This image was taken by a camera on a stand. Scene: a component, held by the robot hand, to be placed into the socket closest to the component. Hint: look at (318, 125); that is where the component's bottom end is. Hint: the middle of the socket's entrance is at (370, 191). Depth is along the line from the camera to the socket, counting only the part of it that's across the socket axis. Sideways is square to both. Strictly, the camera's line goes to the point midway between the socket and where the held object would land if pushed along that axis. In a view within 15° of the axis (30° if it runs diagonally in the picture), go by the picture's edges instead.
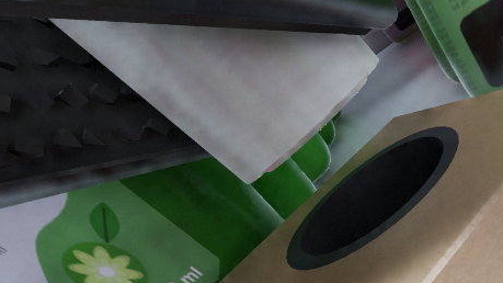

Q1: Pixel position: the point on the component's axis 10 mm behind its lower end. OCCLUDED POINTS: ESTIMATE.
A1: (268, 76)

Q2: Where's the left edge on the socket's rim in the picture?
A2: (300, 247)

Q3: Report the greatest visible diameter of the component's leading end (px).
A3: 180 px

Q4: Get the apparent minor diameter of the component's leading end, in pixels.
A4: 11 px

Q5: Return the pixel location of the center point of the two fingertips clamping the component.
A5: (271, 21)

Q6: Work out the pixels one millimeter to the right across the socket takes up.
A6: 5.4

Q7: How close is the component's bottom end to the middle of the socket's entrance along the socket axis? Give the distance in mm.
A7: 14 mm

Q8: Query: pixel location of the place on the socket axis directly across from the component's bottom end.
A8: (317, 129)

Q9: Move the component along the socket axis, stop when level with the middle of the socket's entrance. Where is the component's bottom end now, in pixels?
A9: (369, 185)

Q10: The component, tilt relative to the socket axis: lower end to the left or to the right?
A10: right

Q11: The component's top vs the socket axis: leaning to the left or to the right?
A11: left

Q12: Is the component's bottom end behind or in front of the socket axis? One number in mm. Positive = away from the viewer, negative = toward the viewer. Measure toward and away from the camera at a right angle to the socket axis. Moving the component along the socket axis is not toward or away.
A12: 3

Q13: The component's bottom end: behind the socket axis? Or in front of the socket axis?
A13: behind

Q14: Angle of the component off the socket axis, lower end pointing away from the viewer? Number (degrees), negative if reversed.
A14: -4

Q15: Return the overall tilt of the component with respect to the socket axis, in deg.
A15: 7 degrees
